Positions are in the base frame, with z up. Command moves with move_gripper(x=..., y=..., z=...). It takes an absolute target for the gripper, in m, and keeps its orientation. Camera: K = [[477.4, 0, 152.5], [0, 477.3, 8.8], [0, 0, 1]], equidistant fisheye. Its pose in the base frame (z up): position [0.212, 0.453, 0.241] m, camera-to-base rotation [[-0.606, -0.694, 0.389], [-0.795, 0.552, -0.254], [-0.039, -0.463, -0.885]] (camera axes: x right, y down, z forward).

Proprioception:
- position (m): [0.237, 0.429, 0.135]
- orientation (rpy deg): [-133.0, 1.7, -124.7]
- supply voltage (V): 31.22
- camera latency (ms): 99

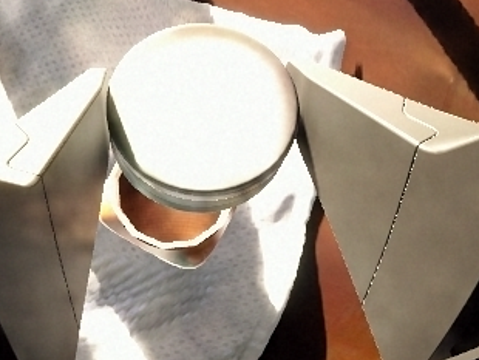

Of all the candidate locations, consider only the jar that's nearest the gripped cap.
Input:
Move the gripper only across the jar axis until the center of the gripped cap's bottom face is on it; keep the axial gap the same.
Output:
move_gripper(x=0.232, y=0.441, z=0.135)

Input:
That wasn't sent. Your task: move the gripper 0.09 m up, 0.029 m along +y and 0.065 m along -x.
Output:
move_gripper(x=0.172, y=0.458, z=0.225)
